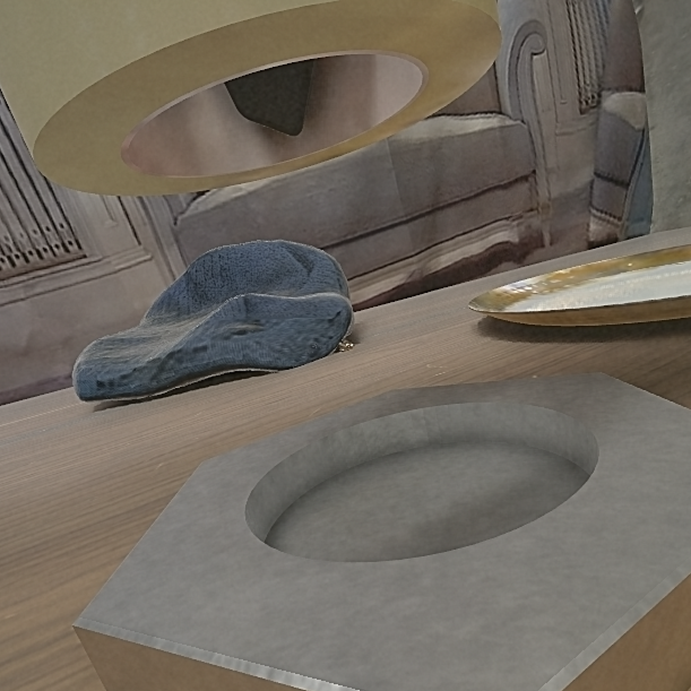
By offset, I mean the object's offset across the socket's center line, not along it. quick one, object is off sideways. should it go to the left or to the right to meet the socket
to the right

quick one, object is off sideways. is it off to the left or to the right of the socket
to the left

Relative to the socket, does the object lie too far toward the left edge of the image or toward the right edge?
It lies too far toward the left edge.

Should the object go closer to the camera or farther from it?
Farther

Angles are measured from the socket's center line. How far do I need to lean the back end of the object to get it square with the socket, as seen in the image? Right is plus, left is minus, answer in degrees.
3°

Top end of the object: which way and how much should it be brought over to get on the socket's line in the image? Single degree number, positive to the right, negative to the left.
3°

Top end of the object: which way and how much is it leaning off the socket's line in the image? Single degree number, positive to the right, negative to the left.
-3°
